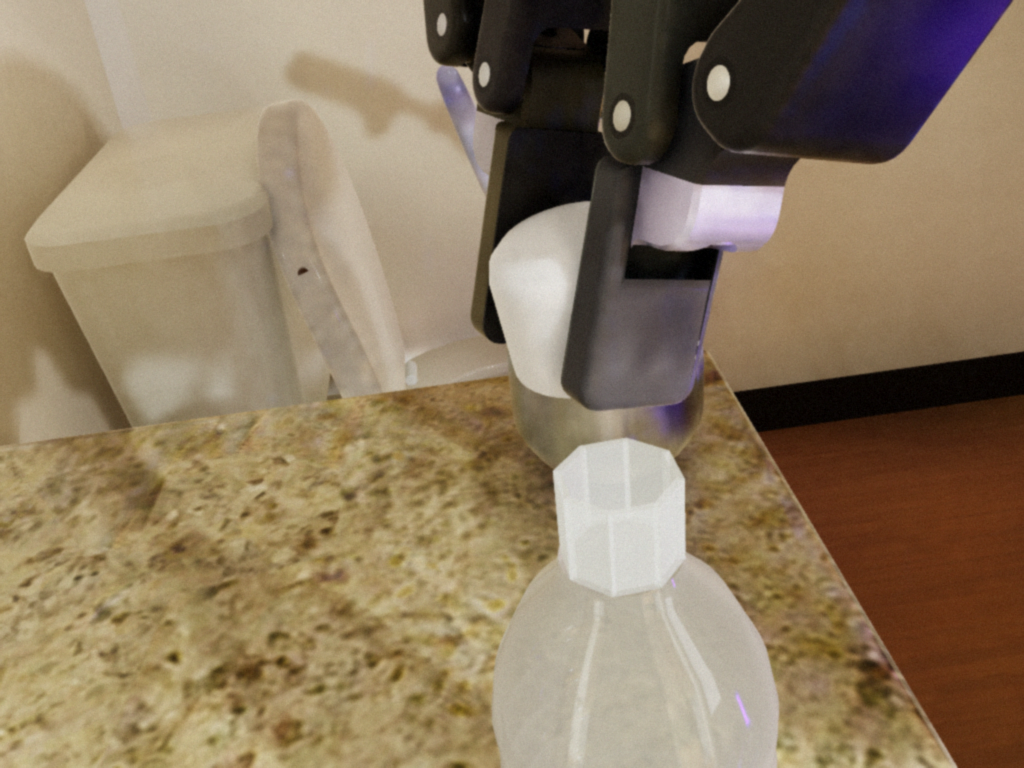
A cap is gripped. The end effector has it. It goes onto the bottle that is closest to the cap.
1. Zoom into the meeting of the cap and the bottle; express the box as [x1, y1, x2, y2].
[370, 120, 880, 630]
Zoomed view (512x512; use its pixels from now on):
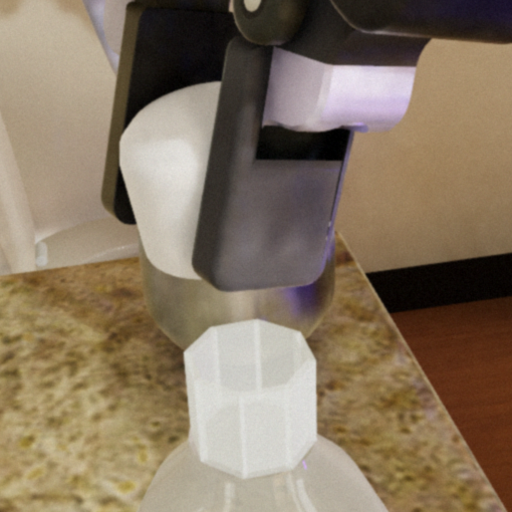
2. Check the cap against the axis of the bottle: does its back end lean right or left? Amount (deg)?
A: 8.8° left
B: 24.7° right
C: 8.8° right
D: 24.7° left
A
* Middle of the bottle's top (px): (248, 355)
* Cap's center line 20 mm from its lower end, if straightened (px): (218, 121)
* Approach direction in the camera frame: [0.10, 0.86, 0.50]
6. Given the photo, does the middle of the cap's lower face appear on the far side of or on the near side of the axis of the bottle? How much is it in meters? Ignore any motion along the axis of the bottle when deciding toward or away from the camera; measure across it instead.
Far side, 0.0071 m
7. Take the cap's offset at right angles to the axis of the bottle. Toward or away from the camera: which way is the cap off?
Away from the camera
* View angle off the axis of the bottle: 54.1°
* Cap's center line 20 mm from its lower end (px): (199, 127)
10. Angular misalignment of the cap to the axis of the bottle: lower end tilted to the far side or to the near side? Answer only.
Far side
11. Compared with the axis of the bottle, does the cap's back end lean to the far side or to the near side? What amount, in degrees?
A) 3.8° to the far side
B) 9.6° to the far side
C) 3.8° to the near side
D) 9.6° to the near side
C
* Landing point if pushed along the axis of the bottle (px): (231, 333)
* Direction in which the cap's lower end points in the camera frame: [0.25, 0.81, 0.54]
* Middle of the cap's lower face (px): (225, 230)
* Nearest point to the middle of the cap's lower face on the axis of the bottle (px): (242, 249)
